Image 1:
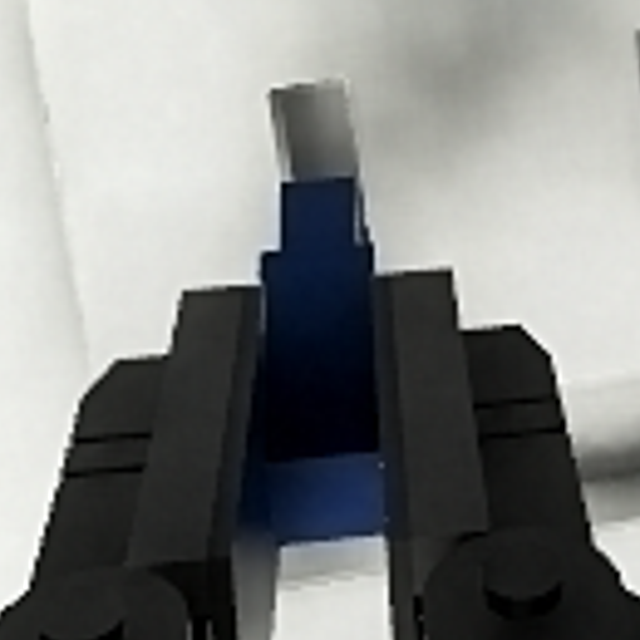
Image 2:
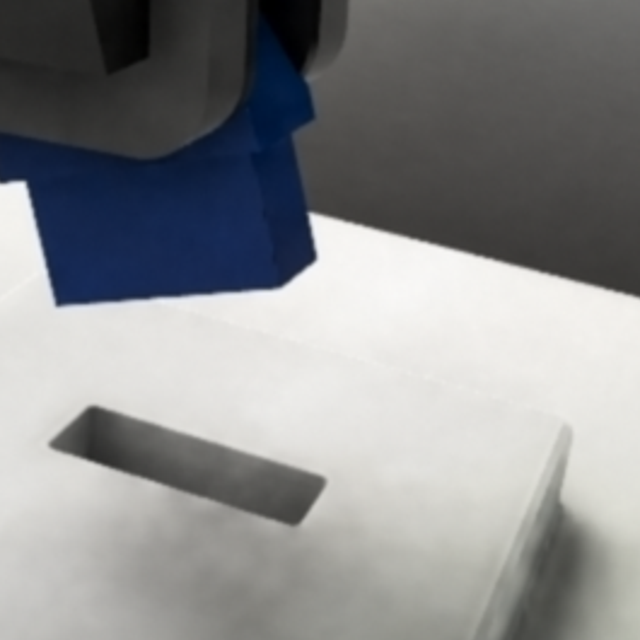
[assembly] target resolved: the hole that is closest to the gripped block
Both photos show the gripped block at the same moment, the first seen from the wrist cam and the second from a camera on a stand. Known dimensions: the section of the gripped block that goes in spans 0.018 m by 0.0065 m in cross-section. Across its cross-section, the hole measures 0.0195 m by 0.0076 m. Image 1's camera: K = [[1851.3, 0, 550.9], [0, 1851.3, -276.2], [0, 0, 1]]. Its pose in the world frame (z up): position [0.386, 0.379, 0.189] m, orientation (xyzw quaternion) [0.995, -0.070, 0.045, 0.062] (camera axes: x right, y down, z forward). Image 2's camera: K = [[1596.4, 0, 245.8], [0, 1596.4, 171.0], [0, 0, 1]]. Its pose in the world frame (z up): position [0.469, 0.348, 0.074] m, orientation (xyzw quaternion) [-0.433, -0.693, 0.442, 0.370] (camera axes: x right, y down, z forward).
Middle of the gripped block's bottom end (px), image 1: (325, 255)
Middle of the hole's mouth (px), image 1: (321, 179)
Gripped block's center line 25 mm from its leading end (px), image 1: (326, 488)
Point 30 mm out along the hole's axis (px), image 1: (312, 313)
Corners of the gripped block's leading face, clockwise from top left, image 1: (280, 182), (354, 176), (367, 324), (296, 331)
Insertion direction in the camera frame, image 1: [-0.10, -0.12, 0.99]
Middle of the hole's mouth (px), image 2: (189, 461)
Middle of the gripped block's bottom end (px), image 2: (185, 283)
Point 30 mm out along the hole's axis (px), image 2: (242, 69)
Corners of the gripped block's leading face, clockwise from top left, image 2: (55, 306), (100, 278), (318, 259), (280, 288)
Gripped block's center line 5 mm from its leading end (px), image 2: (169, 215)
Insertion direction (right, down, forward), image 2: [-0.13, 0.93, 0.34]
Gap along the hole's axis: 14 mm
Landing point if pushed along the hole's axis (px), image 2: (162, 456)
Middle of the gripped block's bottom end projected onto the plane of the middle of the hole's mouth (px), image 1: (328, 198)

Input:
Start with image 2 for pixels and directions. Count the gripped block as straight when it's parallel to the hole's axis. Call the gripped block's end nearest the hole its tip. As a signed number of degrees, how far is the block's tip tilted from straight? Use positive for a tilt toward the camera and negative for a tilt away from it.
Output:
+9°

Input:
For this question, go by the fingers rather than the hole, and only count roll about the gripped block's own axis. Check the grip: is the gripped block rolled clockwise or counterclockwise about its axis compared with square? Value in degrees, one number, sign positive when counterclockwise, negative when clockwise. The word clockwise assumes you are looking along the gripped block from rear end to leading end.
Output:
1

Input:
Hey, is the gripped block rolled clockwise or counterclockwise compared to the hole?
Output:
Clockwise

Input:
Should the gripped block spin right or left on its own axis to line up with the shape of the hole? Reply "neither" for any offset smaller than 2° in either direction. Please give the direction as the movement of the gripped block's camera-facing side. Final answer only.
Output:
Right

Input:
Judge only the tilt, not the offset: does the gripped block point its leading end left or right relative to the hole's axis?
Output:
Right

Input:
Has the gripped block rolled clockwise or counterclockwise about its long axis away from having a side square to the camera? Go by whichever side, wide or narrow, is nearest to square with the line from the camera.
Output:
Clockwise

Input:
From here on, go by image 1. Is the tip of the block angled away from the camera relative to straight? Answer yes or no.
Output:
no

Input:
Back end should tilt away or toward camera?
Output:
toward

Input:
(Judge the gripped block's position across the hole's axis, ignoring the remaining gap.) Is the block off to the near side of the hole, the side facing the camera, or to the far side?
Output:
far
